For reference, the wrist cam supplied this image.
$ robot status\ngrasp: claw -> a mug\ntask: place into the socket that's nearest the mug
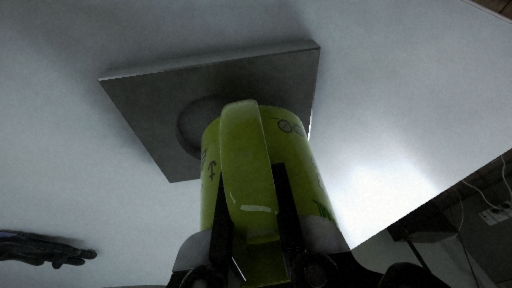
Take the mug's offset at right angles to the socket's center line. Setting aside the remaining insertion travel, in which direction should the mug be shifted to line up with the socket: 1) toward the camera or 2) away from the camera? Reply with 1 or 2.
2
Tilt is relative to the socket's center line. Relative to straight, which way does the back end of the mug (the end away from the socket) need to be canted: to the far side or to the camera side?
Camera side
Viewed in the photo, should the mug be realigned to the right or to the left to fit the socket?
Left
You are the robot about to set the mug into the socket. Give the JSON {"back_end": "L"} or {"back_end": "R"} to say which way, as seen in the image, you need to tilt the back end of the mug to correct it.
{"back_end": "L"}
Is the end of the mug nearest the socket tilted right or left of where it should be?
left
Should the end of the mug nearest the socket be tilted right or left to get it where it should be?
right
